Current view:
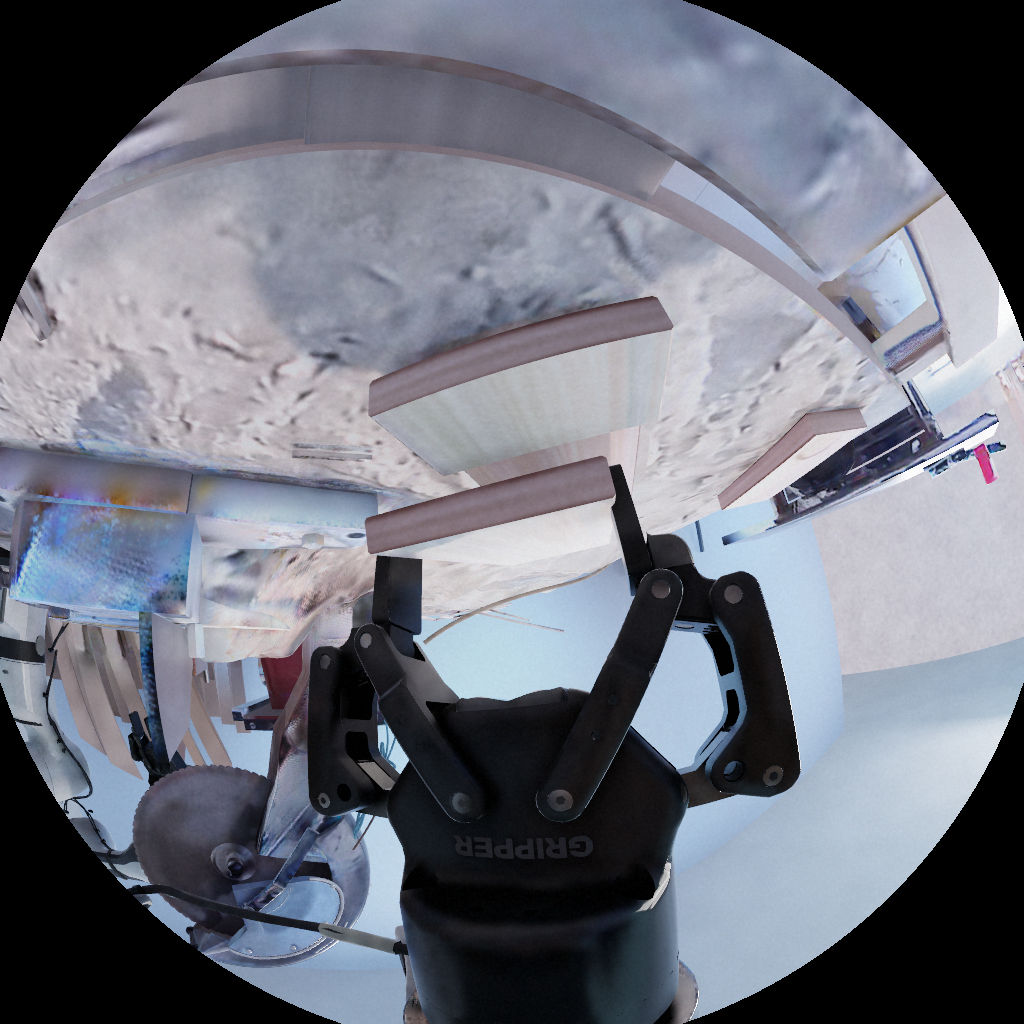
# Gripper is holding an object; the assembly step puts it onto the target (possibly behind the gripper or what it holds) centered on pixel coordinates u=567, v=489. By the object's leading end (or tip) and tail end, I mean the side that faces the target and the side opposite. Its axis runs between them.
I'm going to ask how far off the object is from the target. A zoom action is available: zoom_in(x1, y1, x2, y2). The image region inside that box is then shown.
zoom_in(220, 190, 830, 800)
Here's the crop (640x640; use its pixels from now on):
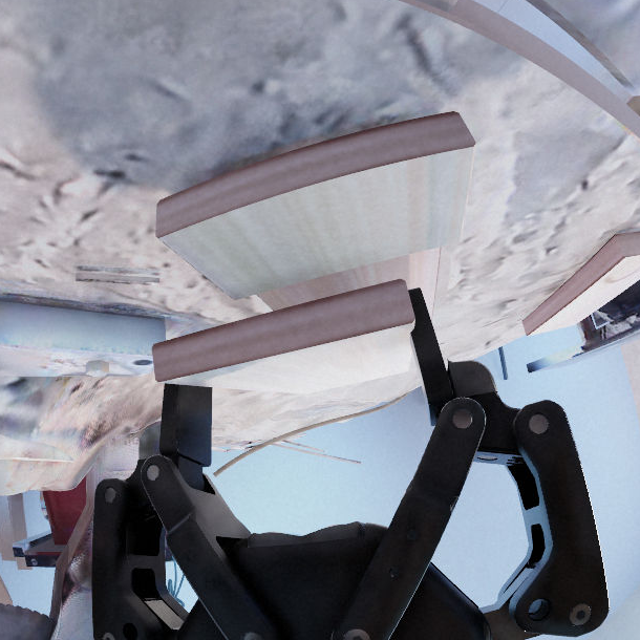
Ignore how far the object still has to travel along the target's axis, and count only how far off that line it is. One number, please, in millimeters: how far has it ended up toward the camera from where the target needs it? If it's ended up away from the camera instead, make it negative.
+5.3 mm
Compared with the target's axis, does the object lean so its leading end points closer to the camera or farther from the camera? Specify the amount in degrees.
Closer, 6°
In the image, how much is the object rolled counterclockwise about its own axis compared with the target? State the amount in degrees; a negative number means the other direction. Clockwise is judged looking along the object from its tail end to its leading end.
0
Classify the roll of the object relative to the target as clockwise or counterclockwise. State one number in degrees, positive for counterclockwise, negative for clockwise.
0
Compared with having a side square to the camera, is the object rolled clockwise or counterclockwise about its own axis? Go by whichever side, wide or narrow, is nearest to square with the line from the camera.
Counterclockwise
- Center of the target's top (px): [364, 313]
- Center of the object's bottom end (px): [328, 351]
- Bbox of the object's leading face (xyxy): [151, 277, 405, 377]
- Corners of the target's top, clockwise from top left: [219, 263], [447, 200], [430, 339], [327, 363]
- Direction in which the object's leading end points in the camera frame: [-0.19, -0.96, 0.20]
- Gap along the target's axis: 17.2 mm
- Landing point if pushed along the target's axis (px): [322, 318]
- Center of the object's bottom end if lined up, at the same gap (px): [371, 345]
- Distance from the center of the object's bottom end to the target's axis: 21.9 mm
